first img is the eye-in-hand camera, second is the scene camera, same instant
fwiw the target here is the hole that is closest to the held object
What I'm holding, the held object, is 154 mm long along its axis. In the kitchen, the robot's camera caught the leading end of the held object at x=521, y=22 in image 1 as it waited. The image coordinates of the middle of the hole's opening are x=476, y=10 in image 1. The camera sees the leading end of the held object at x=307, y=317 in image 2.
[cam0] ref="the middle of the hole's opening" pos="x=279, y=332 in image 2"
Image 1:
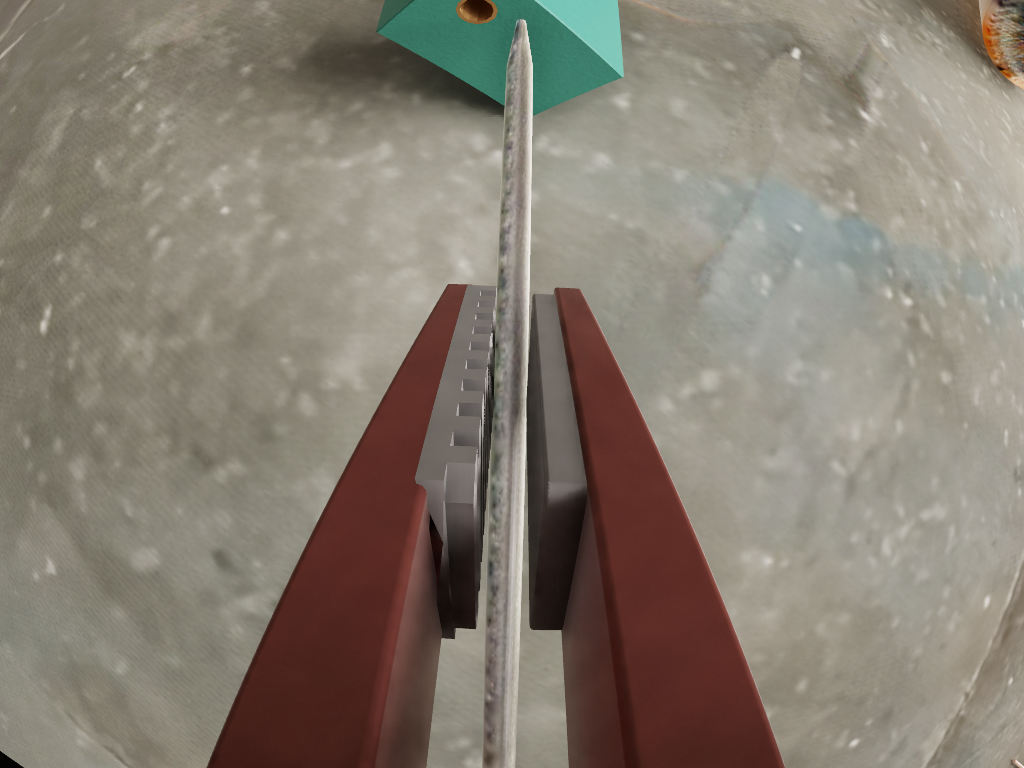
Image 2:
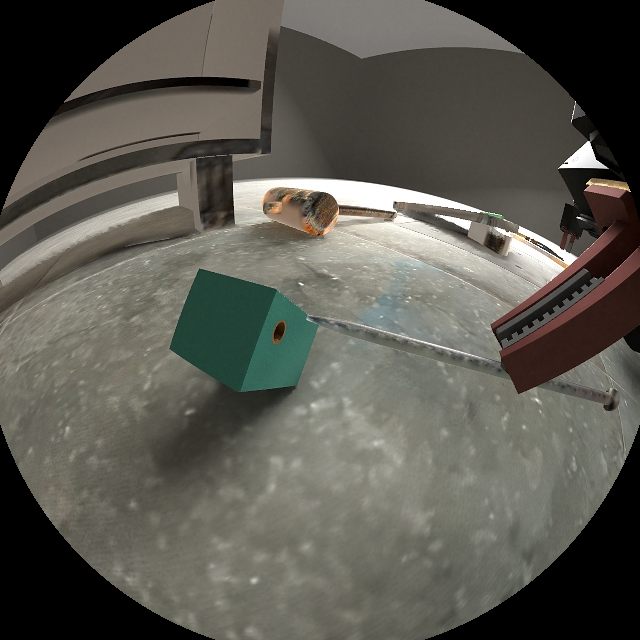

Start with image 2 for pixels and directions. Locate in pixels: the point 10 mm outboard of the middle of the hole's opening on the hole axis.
x=304, y=341
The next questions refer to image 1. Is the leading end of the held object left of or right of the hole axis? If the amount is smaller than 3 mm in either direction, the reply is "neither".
right
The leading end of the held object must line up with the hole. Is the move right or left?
left
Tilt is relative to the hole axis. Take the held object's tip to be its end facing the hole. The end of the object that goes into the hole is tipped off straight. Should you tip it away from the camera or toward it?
toward
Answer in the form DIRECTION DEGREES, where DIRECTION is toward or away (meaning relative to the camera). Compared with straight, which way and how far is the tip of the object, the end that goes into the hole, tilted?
away 2
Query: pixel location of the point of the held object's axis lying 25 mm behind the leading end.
x=518, y=107
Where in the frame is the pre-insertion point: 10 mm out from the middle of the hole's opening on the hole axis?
x=472, y=39
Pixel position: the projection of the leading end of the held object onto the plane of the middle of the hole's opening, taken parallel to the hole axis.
x=522, y=5
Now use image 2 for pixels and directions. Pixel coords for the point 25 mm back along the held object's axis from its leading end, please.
x=374, y=335
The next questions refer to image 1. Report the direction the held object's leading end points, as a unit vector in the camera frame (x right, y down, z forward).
[0.03, -0.99, 0.14]
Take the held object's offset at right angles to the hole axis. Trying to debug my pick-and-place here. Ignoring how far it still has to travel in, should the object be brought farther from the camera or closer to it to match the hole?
Farther
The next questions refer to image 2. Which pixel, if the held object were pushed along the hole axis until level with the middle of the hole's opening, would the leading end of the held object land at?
x=293, y=312
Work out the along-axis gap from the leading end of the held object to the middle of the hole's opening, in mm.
6.0
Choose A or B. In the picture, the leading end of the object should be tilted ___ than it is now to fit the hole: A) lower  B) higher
B
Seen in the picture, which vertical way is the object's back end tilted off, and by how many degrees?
Up, 2°
